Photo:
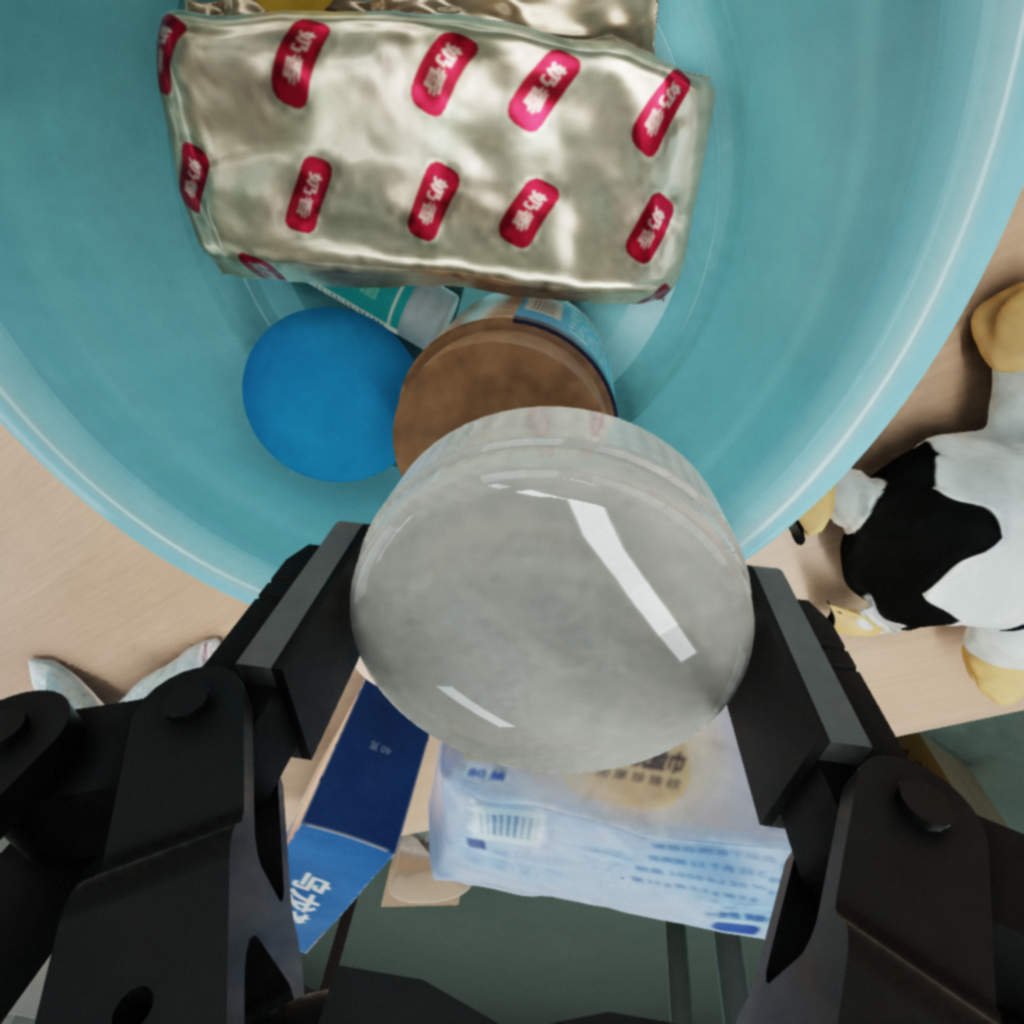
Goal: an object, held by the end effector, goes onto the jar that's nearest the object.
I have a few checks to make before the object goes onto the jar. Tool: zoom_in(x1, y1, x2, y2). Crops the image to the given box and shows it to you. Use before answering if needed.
zoom_in(260, 220, 870, 830)
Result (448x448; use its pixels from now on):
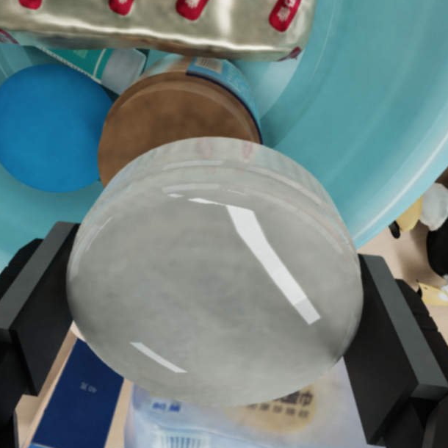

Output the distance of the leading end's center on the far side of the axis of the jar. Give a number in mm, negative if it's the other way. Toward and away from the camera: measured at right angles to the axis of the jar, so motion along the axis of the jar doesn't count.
+0.4

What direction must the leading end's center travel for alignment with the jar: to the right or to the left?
Left

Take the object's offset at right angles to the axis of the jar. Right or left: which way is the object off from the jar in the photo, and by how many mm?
Right, 17.3 mm

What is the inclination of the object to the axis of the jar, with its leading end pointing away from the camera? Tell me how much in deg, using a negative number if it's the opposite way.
+3

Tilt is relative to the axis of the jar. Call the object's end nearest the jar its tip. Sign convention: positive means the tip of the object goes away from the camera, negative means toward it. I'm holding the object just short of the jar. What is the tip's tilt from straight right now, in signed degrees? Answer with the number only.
3

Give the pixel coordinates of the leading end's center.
[212, 257]

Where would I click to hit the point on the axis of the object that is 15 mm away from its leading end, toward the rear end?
[209, 293]

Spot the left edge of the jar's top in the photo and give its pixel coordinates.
[96, 155]

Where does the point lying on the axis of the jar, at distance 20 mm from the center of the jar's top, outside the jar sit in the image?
[167, 197]

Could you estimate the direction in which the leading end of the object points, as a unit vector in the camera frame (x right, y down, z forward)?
[0.12, -0.50, 0.86]

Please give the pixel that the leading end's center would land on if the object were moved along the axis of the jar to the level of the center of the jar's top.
[219, 181]

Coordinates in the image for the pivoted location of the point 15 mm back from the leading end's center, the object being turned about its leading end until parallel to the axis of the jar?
[208, 295]
